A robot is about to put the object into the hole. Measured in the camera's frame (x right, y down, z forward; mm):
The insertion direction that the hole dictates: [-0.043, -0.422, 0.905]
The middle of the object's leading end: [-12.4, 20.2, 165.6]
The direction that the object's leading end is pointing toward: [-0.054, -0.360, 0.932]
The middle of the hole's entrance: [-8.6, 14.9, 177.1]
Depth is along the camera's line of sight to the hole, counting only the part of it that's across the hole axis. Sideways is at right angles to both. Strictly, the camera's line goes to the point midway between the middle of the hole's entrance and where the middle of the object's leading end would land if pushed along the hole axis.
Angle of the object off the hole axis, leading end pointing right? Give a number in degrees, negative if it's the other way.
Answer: -0.5
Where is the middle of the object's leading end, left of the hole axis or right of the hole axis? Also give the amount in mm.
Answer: left, 4.4 mm
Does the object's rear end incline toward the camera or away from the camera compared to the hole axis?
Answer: toward
